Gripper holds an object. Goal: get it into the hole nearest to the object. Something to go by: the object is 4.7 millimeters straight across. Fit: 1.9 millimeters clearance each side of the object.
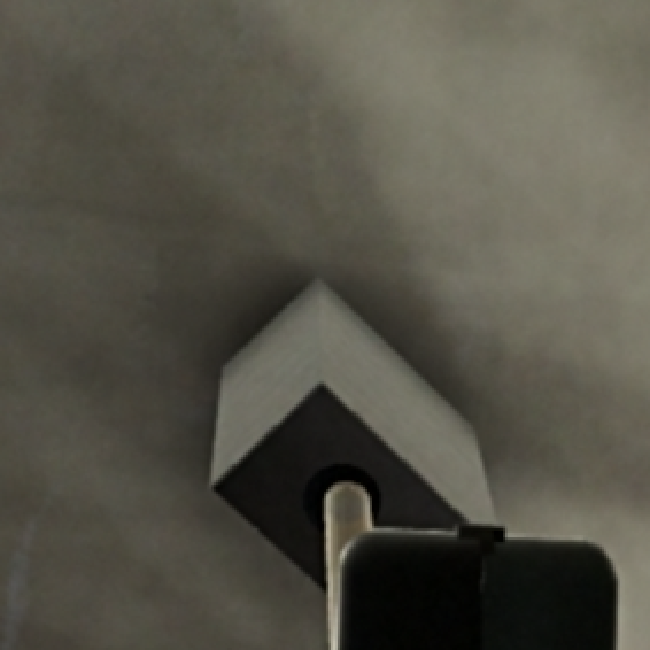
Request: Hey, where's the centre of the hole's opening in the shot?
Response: (341, 500)

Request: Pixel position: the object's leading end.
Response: (346, 499)

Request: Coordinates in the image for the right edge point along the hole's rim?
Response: (381, 498)

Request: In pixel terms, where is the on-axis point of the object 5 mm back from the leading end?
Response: (348, 516)

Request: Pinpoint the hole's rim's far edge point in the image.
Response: (344, 537)

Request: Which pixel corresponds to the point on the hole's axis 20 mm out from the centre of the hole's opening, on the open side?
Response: (345, 565)

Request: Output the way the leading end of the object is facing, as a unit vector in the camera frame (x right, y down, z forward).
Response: [-0.14, -0.33, 0.94]

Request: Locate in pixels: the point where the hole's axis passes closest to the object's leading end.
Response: (342, 516)

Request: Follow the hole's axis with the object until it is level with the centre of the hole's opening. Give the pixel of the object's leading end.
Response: (346, 484)

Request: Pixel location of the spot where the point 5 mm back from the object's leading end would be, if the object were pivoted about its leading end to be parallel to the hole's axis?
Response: (347, 515)

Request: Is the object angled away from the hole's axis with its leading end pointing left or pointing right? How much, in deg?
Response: 0 degrees

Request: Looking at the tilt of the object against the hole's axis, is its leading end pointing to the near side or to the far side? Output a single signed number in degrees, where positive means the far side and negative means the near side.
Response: -1

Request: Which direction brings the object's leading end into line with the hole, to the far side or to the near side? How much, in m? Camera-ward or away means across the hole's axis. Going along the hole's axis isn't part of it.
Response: far side, 0.0019 m

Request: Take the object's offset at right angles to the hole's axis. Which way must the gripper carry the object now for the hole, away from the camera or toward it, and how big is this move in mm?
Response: Away from the camera, 1.9 mm.
